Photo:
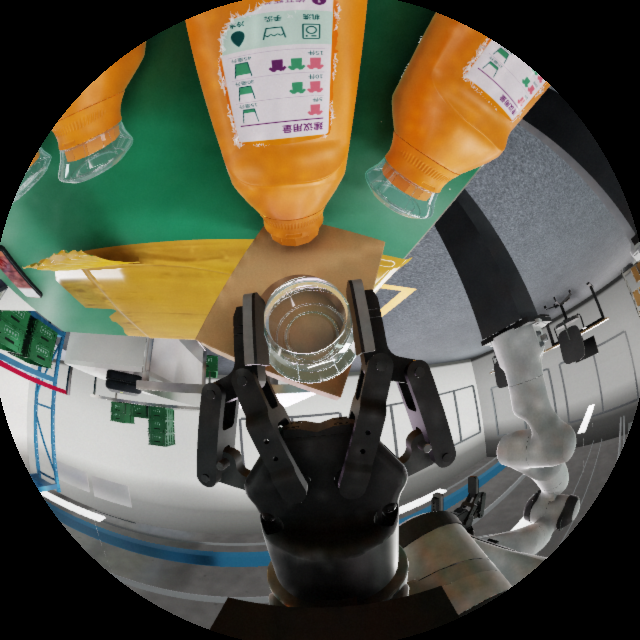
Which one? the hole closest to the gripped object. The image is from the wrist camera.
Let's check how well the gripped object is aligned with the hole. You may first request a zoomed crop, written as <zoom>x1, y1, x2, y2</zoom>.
<zoom>210, 220, 430, 440</zoom>
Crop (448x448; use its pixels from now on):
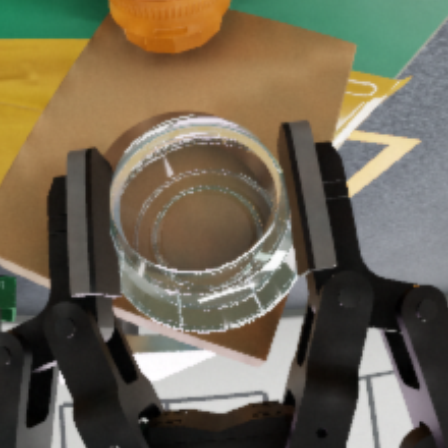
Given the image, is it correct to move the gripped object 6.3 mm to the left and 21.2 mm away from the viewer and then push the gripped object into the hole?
No. Tilt the gripped object's back end 4° to the right, pivoting on its leading end. Then make that move, and guide it straight in.
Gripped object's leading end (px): [207, 236]
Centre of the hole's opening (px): [182, 186]
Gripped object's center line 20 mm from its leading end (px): [200, 214]
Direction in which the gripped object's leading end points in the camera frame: [0.06, 0.39, 0.92]
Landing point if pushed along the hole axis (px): [207, 241]
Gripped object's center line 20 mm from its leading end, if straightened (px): [205, 212]
